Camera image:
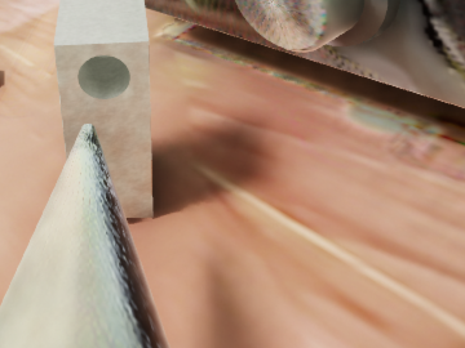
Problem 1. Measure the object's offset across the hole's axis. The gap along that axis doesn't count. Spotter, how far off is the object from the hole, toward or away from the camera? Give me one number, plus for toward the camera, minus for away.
-4 mm

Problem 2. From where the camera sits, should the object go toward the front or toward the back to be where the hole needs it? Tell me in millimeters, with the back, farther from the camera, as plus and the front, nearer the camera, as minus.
-4 mm

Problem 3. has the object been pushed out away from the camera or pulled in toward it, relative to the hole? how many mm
pushed out away from the camera, 4 mm

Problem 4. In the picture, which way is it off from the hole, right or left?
left

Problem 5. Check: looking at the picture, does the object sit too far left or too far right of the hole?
Too far left
